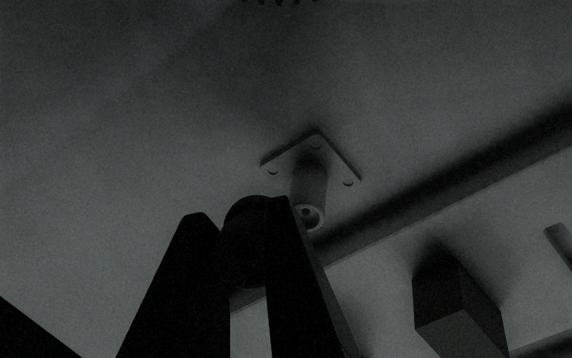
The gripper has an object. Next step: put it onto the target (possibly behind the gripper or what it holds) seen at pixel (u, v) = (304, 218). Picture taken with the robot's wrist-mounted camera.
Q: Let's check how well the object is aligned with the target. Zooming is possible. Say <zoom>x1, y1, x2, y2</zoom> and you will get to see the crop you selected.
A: <zoom>170, 140, 350, 320</zoom>
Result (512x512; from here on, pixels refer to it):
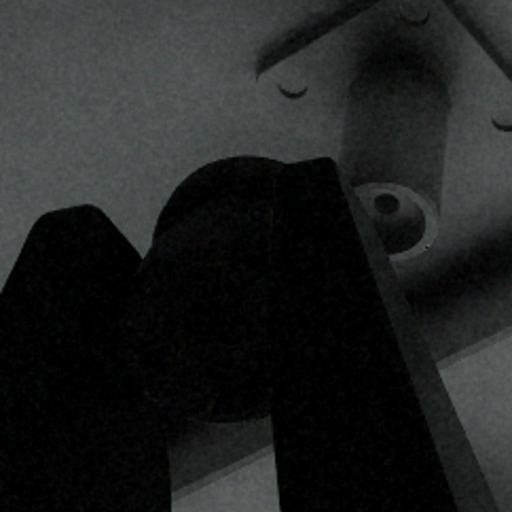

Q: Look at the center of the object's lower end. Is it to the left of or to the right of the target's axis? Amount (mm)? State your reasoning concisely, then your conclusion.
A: Leading end at (256, 244), target at (383, 222)
Gap along the axis ≈ 2.4 mm
Pushed straight on, it lands at (261, 223)
Its miss has a component of 120.9 px left
Scale that way ≈ 13.32 px/mm
Offset = 120.9 / 13.32 = 9.1 mm
Answer: 9.1 mm left

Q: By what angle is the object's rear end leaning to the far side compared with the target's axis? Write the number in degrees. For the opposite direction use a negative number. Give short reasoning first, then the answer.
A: Leading end at (256, 244)
20 mm back along its center line: (195, 377)
If it were straight, that would be at (215, 440)
The difference has a component of 51.3 px to the near side
At about 10.75 px/mm, that's 51.3 / 10.75 = 4.8 mm
Its rear end leans asin(4.8 / 20) = 14° that way, so its leading end points to the far side
Answer: -14

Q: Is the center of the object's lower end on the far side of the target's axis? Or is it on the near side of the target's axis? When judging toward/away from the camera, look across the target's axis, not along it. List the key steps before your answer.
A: Leading end at (256, 244), target at (383, 222)
Gap along the axis ≈ 2.4 mm
Pushed straight on, it lands at (261, 223)
Its miss has a component of 21.9 px to the far side
Scale that way ≈ 10.22 px/mm
Offset = 21.9 / 10.22 = 2.1 mm
Answer: Far side

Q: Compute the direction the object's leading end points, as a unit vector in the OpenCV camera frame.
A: [0.17, -0.37, 0.92]

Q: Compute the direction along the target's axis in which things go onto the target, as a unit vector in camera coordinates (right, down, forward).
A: [0.10, -0.59, 0.80]

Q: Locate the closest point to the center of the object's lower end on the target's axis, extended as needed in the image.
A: (381, 243)
